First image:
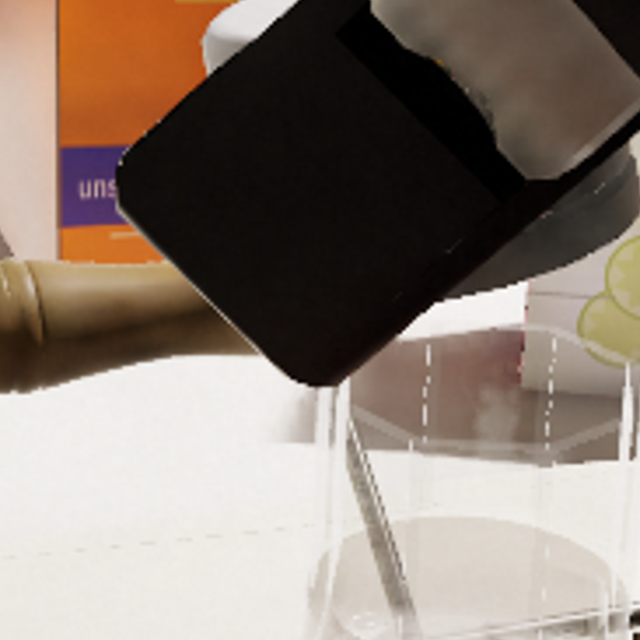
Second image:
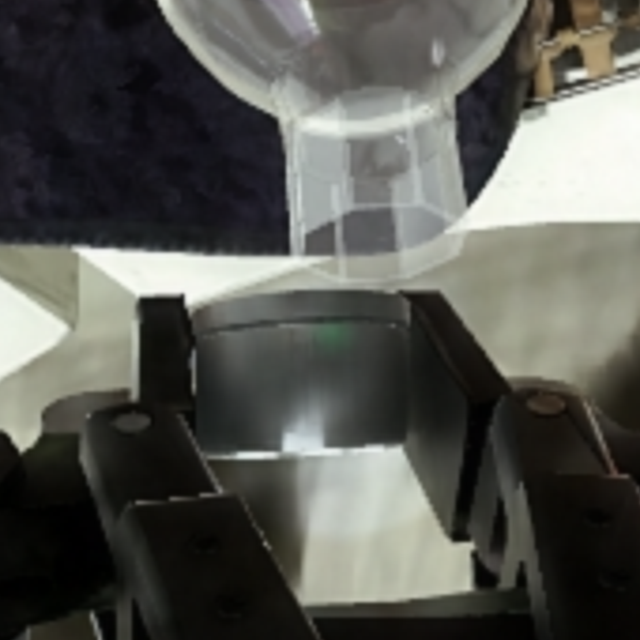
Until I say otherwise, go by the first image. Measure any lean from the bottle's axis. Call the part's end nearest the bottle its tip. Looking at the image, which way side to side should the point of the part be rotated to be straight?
Left
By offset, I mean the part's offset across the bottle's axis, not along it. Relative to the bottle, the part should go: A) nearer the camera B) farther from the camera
A
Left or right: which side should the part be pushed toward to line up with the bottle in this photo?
right
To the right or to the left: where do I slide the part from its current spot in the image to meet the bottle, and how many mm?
To the right, 4 mm
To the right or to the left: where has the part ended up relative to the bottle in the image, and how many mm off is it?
To the left, 4 mm
